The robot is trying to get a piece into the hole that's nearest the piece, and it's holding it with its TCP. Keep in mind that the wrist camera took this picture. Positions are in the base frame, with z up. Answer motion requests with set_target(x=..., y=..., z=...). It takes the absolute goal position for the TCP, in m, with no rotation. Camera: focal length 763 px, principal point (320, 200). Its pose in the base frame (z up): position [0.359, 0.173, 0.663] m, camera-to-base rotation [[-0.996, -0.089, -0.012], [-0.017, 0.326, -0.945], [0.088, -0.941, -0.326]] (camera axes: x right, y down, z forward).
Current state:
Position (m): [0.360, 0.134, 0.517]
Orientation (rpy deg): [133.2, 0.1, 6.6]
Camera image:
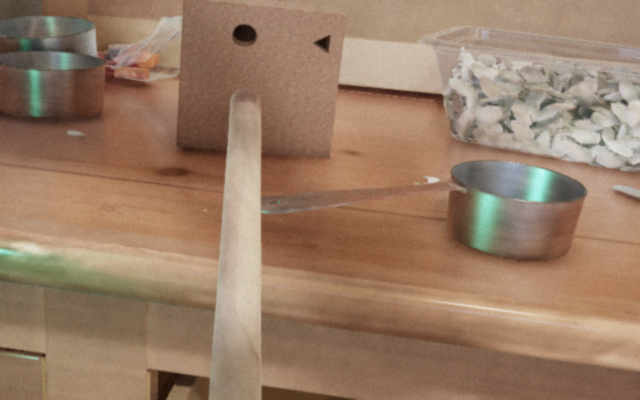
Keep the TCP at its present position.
set_target(x=0.360, y=0.134, z=0.517)

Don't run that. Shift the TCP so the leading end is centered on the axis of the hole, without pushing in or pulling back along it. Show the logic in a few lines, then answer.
Now at [0.360, 0.134, 0.517]
Move by [0.003, 0.000, 0.004]
x: 0.360 + 0.003 = 0.363
y: 0.134 + 0.000 = 0.134
z: 0.517 + 0.004 = 0.521
So: set_target(x=0.363, y=0.134, z=0.521)
